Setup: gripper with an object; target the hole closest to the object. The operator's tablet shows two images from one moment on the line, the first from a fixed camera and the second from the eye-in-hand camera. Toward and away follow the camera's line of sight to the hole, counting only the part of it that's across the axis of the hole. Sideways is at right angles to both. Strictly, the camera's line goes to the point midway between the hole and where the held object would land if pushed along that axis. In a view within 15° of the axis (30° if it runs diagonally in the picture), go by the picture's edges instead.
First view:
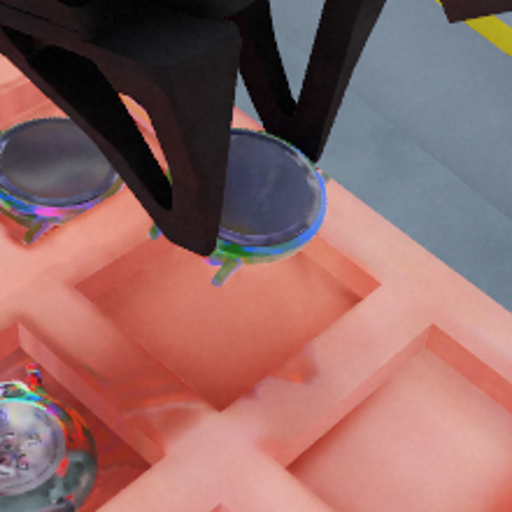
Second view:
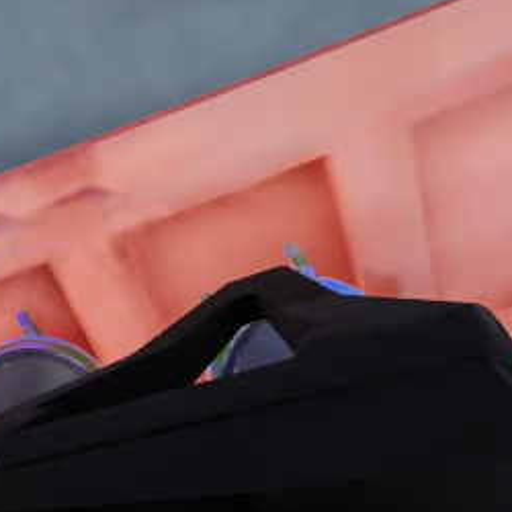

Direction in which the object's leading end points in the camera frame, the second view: [-0.24, -0.43, 0.87]
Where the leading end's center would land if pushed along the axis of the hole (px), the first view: (233, 287)
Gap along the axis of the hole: 31.8 mm
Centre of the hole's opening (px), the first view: (232, 285)
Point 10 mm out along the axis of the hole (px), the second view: (270, 323)

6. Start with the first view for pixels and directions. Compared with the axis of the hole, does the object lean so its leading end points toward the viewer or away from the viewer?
Away

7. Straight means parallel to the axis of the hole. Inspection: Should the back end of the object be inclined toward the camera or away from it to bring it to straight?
The back end should be inclined 5° away from the camera.
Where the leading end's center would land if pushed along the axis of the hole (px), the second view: (267, 310)
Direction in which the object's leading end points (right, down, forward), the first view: [-0.27, 0.55, 0.79]
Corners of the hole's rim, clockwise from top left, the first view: (71, 286), (243, 177), (383, 284), (219, 414)

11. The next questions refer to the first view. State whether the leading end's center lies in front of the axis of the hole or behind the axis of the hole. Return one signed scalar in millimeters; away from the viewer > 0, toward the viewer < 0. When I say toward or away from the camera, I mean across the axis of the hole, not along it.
-0.8

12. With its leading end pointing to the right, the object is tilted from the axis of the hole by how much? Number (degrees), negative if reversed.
-5

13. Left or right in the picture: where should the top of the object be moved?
Left
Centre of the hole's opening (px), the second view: (264, 310)
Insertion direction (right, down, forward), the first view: [-0.18, 0.63, 0.75]
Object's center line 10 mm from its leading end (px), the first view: (247, 187)
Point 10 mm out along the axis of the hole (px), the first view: (235, 262)
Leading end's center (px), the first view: (241, 211)
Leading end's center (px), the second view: (290, 358)
